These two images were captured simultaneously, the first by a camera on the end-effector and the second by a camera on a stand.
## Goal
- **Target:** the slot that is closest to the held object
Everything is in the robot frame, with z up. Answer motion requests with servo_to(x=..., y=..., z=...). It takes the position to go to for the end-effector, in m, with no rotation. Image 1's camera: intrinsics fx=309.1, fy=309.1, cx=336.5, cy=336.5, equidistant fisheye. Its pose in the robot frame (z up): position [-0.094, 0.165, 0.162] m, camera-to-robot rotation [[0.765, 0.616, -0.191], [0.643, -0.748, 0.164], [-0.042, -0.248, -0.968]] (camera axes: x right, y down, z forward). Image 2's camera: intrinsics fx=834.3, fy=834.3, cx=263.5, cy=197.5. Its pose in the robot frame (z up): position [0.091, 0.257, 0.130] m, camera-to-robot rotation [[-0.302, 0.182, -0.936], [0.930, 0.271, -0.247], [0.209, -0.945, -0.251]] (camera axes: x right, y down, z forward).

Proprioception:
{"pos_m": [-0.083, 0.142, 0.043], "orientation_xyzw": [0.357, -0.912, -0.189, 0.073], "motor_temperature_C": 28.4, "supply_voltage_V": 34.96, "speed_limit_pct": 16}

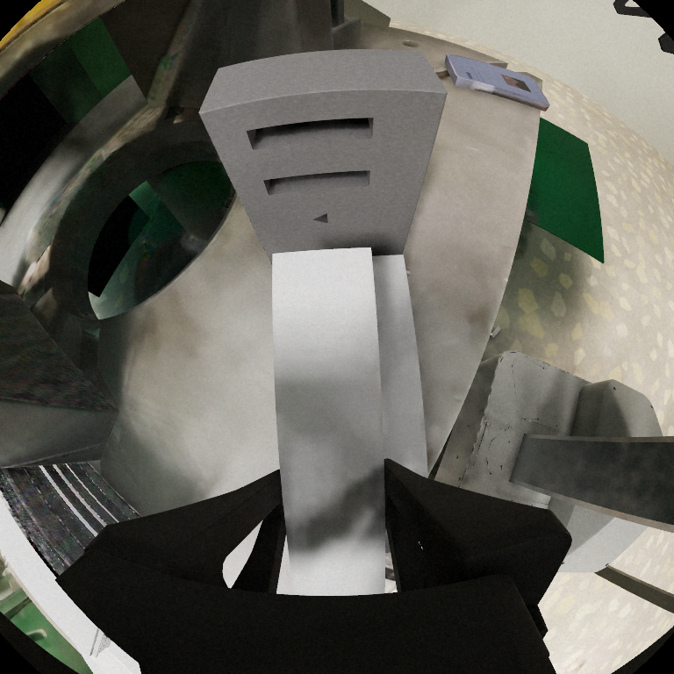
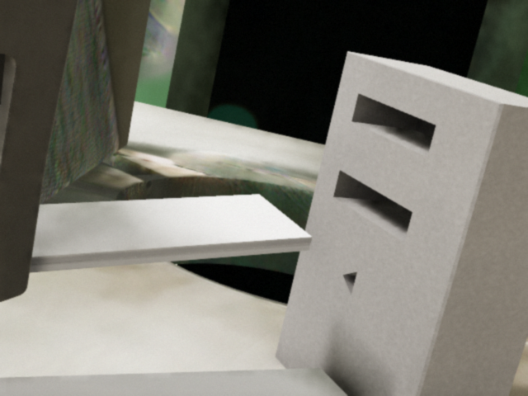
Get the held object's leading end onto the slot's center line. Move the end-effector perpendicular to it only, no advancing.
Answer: servo_to(x=-0.083, y=0.142, z=0.050)
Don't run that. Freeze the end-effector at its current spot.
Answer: servo_to(x=-0.083, y=0.142, z=0.043)
